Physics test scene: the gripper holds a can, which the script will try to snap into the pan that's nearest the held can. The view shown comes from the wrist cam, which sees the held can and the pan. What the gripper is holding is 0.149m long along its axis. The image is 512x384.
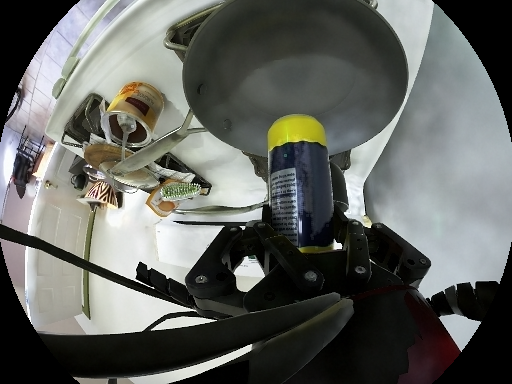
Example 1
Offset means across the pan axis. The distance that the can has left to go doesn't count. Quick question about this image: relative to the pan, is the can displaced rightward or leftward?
It's displaced leftward.
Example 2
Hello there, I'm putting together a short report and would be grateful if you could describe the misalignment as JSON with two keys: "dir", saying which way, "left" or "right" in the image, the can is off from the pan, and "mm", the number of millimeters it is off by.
{"dir": "left", "mm": 9}
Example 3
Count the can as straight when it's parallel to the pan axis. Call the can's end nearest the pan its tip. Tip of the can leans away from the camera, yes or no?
No
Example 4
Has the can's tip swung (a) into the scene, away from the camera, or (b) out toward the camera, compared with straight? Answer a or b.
b
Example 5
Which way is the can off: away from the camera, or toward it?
away
